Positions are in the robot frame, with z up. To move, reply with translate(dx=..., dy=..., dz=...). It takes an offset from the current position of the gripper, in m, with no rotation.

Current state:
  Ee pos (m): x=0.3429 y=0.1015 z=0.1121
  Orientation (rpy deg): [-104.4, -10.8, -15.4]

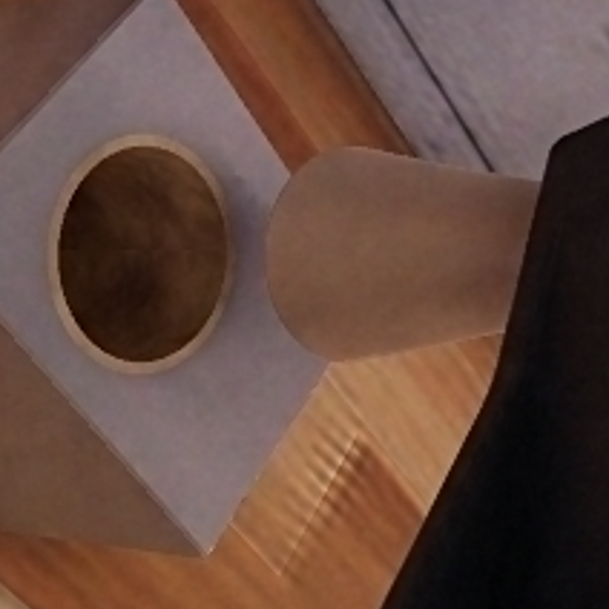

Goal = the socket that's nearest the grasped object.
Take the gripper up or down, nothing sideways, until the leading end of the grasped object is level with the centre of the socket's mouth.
translate(dx=0.0000, dy=0.0000, dz=-0.0232)
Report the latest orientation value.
[-104.4, -10.8, -15.4]
